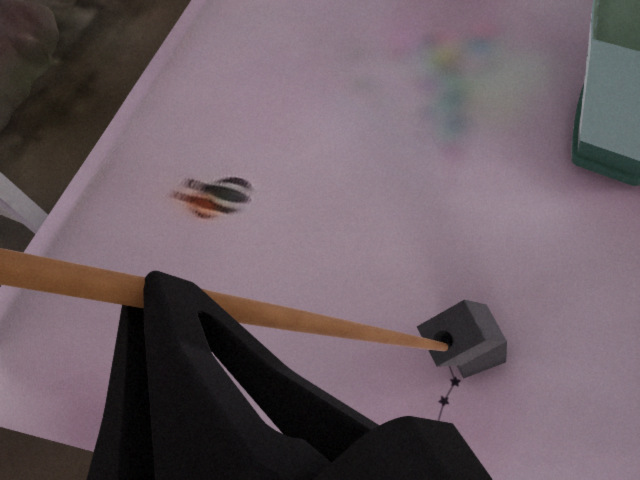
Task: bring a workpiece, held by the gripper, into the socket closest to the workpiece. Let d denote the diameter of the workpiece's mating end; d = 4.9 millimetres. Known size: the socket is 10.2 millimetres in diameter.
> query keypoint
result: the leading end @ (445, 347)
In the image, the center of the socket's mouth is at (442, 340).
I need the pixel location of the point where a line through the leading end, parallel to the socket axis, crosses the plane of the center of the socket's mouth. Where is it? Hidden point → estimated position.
(453, 347)
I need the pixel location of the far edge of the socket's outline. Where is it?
(433, 340)
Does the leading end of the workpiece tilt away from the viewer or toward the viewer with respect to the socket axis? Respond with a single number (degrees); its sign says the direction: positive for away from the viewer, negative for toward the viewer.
-1
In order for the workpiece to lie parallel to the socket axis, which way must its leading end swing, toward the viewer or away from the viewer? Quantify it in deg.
away, 1°
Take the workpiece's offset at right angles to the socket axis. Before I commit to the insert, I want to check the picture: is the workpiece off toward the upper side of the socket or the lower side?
It's off toward the lower side in the picture.
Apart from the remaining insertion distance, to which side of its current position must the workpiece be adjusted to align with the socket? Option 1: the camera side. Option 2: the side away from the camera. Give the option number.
2
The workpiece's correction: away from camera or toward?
Away from the camera.
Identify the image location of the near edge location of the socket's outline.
(452, 340)
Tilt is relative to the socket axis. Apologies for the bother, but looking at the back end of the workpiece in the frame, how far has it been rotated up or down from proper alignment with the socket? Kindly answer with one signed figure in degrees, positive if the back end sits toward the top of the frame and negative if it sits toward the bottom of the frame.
+3°
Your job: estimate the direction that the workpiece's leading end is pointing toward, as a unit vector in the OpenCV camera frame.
[0.51, 0.20, 0.84]
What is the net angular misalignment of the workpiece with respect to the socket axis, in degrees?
3°
